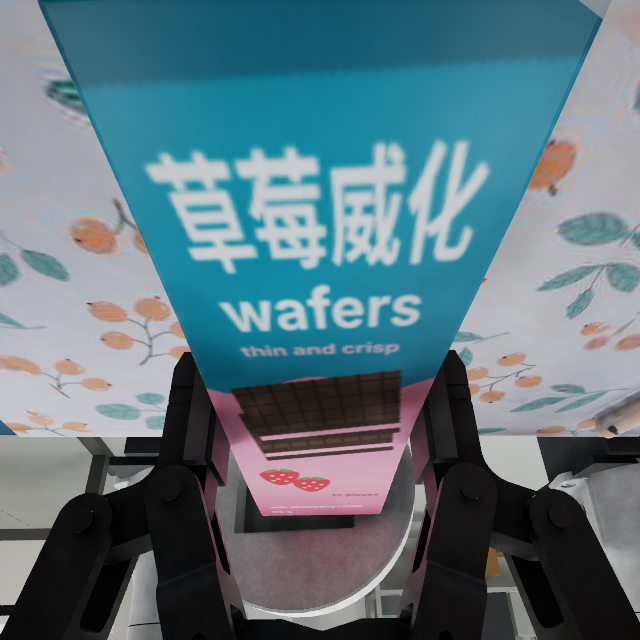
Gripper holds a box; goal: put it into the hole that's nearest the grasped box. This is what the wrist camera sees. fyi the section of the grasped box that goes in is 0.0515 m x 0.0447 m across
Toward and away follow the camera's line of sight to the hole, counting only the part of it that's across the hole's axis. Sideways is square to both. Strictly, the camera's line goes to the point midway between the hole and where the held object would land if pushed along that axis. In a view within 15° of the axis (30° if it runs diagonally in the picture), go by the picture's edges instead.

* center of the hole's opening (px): (294,477)
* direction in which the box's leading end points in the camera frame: [0.00, 0.54, 0.84]
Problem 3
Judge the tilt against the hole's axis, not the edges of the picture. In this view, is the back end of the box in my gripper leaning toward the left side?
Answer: No
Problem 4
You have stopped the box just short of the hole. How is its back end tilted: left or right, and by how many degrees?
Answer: Right, 6°
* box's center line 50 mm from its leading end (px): (320,423)
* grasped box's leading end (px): (321,464)
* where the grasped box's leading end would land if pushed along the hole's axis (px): (322,467)
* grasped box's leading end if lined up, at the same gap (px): (292,474)
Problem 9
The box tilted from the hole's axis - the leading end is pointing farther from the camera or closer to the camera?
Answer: farther
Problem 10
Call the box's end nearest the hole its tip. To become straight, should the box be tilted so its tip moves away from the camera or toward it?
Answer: It should be tilted so its tip moves toward the camera.
